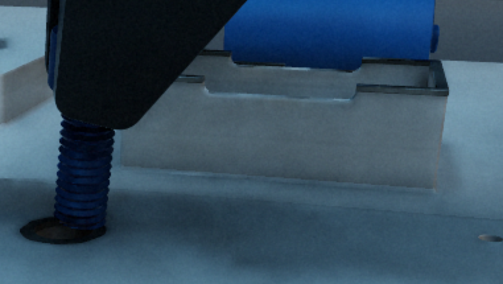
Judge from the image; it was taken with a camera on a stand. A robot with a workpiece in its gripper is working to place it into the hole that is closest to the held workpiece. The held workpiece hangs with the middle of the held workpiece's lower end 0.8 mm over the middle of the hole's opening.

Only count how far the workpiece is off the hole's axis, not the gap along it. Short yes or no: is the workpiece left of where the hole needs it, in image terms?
No
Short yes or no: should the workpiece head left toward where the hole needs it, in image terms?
Yes
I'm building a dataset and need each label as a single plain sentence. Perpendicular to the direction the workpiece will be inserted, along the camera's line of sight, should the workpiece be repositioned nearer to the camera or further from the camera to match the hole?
It should be repositioned nearer to the camera.
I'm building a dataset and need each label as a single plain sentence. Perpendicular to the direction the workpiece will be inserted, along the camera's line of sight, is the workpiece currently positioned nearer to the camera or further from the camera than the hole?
It is positioned further from the camera.
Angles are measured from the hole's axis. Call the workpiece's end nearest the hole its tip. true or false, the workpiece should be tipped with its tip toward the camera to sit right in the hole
true
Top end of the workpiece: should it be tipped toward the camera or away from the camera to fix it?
away
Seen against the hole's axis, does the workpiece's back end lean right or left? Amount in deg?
right, 5°
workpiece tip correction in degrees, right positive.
5
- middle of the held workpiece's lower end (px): (79, 219)
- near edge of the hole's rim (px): (63, 239)
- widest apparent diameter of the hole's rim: 60 px
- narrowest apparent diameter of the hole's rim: 19 px
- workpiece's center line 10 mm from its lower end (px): (85, 156)
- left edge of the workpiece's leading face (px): (53, 217)
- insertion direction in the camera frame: [-0.01, 0.92, 0.39]
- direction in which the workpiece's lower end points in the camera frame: [-0.11, 0.87, 0.48]
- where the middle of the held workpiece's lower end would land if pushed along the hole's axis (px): (79, 224)
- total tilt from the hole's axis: 8°
